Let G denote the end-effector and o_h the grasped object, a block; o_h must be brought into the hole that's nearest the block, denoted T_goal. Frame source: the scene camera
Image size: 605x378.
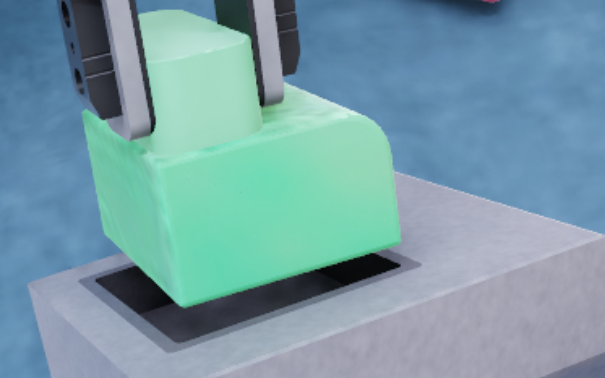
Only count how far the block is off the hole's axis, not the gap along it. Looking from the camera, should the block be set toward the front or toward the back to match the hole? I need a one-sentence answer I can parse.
It should be set toward the back.

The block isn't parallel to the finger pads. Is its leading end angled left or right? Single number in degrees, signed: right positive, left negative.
+0.2

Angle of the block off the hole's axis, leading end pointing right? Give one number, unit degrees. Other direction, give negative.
-3.0

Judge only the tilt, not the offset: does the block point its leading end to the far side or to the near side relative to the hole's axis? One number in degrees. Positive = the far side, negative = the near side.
+3.4

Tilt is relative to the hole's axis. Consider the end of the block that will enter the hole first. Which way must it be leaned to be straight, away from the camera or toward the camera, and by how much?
Toward the camera, 3.4°

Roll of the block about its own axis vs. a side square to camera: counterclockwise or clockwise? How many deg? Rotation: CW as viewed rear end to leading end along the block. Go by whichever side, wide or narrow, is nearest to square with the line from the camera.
19.8 degrees counterclockwise

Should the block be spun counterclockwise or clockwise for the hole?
Counterclockwise

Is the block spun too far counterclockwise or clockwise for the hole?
Clockwise

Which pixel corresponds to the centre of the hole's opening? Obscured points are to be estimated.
x=239, y=273

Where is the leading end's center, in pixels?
x=244, y=240

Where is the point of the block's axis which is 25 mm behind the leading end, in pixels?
x=231, y=151

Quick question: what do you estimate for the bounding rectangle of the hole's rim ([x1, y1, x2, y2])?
[92, 216, 403, 344]

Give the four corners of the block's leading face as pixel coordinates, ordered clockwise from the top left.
x=103, y=235, x=295, y=183, x=404, y=245, x=181, y=311

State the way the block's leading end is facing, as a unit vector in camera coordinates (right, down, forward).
[0.15, 0.93, 0.32]

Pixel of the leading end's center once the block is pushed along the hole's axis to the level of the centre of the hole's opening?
x=251, y=273
